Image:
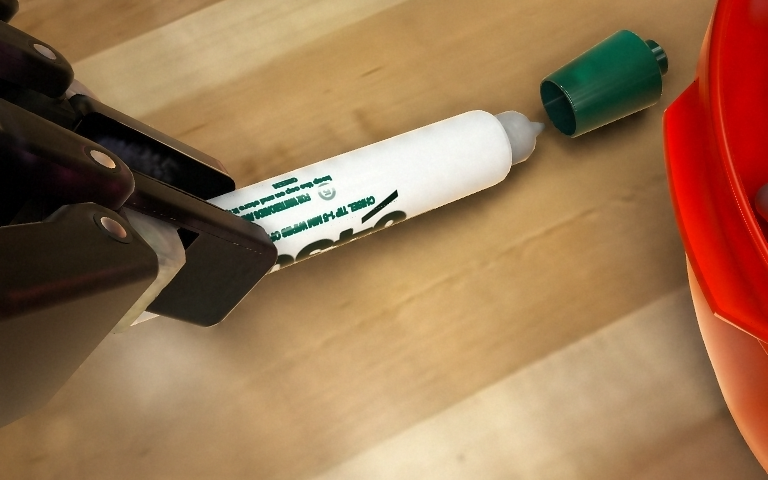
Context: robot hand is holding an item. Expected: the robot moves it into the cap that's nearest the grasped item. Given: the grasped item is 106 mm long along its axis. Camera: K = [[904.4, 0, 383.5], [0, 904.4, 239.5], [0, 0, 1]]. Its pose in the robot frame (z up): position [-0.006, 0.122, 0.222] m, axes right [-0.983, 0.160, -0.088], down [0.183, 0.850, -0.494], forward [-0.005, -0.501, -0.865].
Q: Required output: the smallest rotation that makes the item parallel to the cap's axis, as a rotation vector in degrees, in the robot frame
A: [-5, 14, -1]
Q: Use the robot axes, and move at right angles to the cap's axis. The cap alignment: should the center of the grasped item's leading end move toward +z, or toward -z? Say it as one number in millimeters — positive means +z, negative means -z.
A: 2.2
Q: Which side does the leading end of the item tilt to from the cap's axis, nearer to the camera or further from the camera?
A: Further
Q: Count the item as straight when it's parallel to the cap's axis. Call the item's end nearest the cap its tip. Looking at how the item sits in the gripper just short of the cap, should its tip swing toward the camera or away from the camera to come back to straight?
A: Its tip should swing 13° toward the camera.
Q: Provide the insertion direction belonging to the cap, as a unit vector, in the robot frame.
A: [-0.94, -0.34, 0.00]
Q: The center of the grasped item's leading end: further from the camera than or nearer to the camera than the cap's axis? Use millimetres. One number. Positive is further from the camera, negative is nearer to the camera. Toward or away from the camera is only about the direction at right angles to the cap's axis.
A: 1.4
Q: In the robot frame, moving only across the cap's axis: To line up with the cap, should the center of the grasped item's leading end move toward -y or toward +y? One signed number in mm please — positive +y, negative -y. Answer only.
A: -0.9
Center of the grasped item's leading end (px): (543, 125)
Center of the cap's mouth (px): (558, 108)
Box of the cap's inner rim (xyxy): [541, 80, 576, 135]
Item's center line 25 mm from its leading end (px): (454, 158)
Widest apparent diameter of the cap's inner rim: 60 px
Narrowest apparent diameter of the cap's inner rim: 24 px
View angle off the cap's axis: 67°
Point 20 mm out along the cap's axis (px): (484, 146)
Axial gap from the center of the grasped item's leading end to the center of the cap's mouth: 4.5 mm
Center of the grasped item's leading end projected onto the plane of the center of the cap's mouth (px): (559, 117)
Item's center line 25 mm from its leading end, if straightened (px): (450, 174)
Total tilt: 15°
